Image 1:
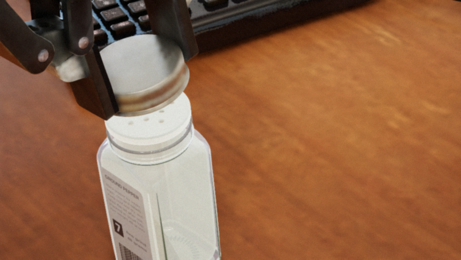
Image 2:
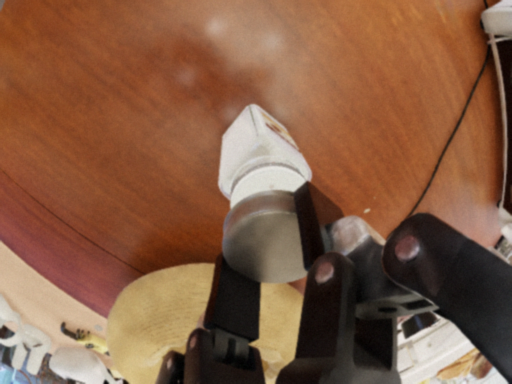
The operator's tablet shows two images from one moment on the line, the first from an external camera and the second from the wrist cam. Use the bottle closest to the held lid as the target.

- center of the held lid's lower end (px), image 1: (140, 84)
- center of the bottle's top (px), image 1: (146, 108)
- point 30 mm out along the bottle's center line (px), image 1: (139, 55)
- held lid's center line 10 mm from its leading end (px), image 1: (135, 66)
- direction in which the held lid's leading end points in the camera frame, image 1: [0.18, 0.74, 0.65]
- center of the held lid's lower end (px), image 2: (275, 232)
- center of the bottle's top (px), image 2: (272, 208)
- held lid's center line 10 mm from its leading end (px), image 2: (276, 249)
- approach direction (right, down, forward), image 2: [-0.09, -0.54, 0.84]
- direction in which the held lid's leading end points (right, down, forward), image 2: [0.03, -0.55, 0.84]
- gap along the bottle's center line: 15 mm
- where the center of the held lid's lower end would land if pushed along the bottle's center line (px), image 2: (270, 211)
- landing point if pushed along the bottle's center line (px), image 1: (144, 111)

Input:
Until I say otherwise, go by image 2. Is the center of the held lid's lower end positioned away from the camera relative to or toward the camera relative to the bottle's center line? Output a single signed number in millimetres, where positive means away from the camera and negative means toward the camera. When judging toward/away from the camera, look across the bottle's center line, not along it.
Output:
+2

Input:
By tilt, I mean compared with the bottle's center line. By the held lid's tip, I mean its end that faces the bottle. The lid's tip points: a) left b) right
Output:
b

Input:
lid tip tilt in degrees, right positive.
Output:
7

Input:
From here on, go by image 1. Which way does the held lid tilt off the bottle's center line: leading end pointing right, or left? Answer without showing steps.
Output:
right

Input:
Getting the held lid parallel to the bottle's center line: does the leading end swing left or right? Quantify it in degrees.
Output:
left, 7 deg
